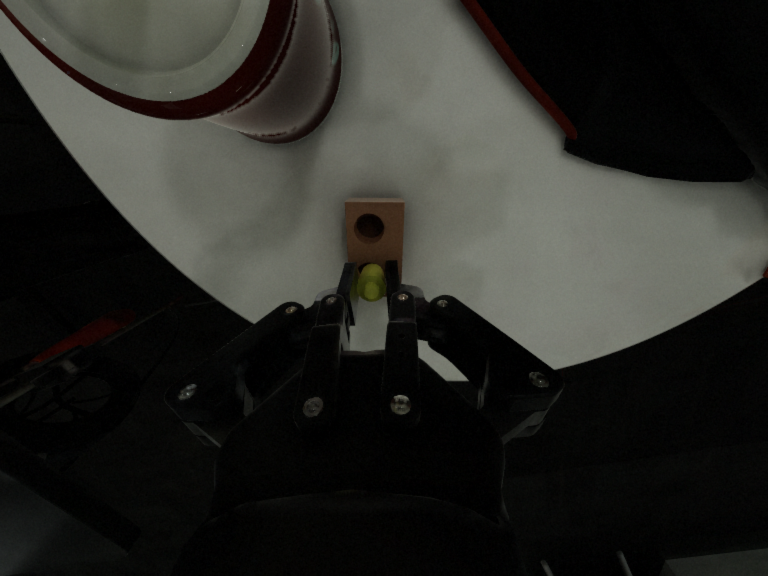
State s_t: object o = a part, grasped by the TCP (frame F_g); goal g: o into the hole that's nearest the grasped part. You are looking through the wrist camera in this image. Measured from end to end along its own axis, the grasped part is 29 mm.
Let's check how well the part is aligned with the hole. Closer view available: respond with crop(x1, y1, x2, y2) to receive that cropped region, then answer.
crop(330, 210, 430, 310)
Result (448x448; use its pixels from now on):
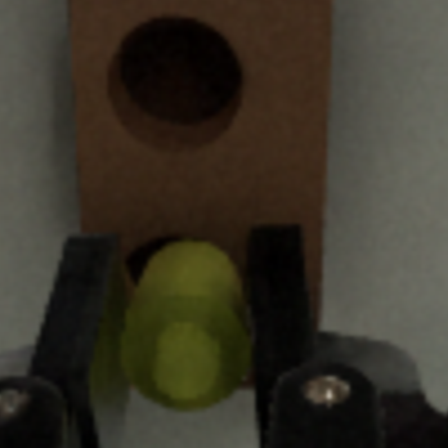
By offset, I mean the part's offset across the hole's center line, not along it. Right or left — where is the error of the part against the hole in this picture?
Right
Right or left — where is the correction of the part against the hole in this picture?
Left
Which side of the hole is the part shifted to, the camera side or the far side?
The camera side, 3 mm.
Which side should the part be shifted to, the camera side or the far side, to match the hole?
The far side, 3 mm.
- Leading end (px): (191,285)
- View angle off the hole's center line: 22.8°
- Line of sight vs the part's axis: 23.1°
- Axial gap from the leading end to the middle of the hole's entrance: 3 mm
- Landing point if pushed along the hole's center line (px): (191,280)
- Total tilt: 1.0°
